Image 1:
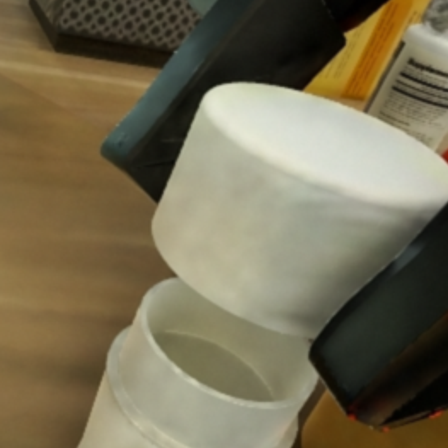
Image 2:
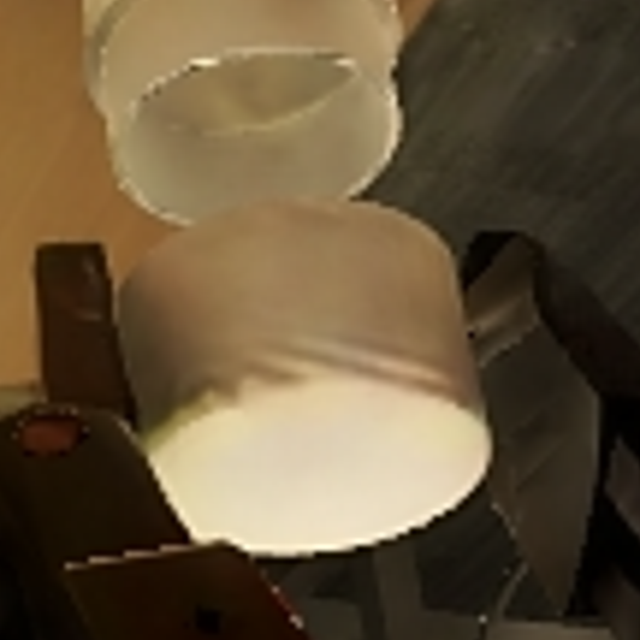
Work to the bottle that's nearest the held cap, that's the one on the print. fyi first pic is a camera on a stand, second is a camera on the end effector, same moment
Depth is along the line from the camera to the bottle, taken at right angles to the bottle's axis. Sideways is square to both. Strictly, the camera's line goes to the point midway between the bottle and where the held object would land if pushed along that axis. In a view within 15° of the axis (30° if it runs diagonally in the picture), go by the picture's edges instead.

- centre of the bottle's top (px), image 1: (228, 333)
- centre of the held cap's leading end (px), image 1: (263, 257)
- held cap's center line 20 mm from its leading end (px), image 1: (330, 129)
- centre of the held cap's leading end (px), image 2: (283, 299)
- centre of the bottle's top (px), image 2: (255, 146)
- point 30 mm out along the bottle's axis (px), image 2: (294, 398)
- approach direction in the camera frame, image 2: [-0.02, -0.80, 0.60]
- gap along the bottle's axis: 16.9 mm
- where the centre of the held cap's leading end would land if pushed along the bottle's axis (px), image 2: (262, 164)
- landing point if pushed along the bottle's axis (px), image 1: (219, 342)
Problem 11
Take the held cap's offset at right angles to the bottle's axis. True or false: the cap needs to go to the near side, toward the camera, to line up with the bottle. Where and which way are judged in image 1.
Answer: False
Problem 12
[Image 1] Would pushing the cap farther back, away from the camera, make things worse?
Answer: No
